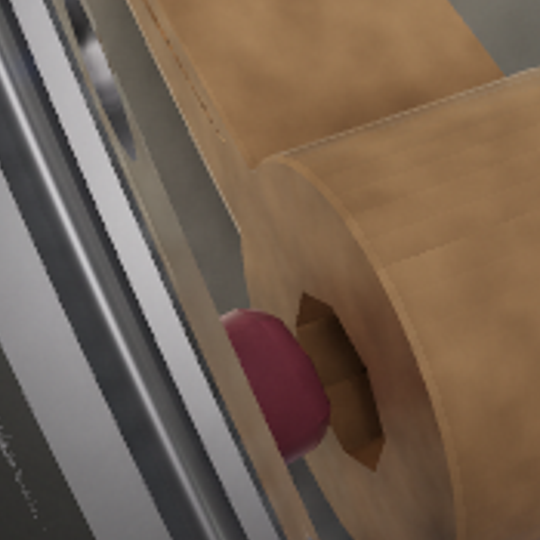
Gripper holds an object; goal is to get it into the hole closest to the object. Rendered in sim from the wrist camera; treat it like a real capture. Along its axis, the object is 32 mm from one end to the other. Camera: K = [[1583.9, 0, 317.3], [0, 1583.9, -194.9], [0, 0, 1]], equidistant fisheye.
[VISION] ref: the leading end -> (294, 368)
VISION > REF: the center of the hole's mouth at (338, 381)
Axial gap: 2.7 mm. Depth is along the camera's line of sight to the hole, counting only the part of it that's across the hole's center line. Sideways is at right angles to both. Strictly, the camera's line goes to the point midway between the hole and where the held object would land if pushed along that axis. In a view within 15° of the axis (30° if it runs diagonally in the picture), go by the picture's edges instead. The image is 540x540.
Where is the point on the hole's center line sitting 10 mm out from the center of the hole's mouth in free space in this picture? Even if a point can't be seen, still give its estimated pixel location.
(231, 421)

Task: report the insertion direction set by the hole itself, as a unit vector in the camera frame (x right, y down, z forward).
[0.90, -0.22, 0.39]

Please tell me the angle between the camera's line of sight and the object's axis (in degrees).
74°

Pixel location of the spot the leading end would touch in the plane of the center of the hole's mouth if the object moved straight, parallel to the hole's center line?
(322, 357)

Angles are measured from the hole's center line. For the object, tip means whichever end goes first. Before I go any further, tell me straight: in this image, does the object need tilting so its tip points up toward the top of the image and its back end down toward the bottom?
No

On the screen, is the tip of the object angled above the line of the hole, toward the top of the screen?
Yes

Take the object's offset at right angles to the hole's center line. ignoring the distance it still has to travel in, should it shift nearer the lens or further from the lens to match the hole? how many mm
nearer the lens, 1.7 mm

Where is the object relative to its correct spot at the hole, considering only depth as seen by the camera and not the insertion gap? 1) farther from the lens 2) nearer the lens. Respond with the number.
1
